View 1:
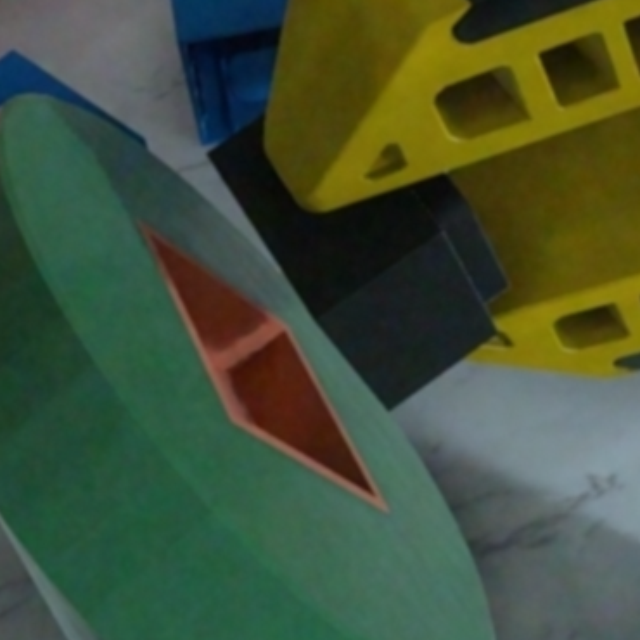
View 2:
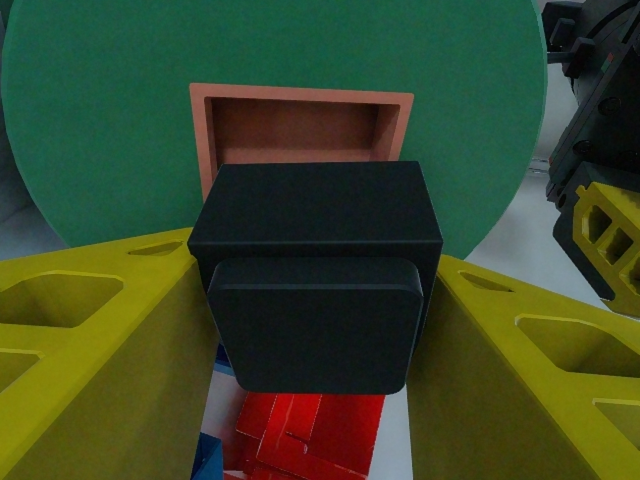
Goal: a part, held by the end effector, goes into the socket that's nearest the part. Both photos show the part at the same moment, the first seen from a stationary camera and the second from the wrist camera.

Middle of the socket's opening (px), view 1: (263, 366)
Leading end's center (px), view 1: (298, 285)
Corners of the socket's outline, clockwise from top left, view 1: (148, 232), (284, 328), (377, 498), (235, 414)
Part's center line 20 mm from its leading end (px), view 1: (418, 201)
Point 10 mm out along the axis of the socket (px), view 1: (318, 319)
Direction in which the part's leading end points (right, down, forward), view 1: [-0.82, 0.57, -0.07]
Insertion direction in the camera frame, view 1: [-0.76, 0.65, 0.08]
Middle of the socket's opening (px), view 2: (300, 185)
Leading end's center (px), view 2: (322, 236)
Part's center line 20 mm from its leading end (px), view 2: (318, 326)
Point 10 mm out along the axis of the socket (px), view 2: (306, 215)
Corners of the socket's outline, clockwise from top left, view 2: (203, 96), (401, 104), (367, 247), (219, 251)
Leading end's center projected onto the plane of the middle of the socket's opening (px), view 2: (314, 203)
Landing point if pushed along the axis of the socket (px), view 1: (239, 335)

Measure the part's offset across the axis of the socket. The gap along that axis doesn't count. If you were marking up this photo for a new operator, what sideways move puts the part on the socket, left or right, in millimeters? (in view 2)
Left, 2 mm

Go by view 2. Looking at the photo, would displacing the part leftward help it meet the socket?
Yes

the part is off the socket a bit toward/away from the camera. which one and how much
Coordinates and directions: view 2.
away, 5 mm

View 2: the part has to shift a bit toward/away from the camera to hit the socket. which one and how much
toward, 5 mm

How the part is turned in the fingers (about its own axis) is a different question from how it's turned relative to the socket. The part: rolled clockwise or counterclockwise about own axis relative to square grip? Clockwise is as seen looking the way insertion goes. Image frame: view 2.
Counterclockwise

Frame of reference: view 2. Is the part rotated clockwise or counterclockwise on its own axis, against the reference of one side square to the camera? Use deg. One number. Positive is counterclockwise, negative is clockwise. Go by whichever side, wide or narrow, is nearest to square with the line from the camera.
4

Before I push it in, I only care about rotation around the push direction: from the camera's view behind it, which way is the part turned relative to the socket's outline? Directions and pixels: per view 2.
Counterclockwise

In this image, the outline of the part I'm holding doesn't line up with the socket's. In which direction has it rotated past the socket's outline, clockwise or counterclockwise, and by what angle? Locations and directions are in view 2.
Counterclockwise, 8°.

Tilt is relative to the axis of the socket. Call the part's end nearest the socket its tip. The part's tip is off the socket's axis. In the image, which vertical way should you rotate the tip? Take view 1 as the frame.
Down

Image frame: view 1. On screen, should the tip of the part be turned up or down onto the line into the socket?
down

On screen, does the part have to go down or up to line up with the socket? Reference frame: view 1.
Down

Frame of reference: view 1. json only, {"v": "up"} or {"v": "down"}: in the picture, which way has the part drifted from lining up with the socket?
{"v": "up"}
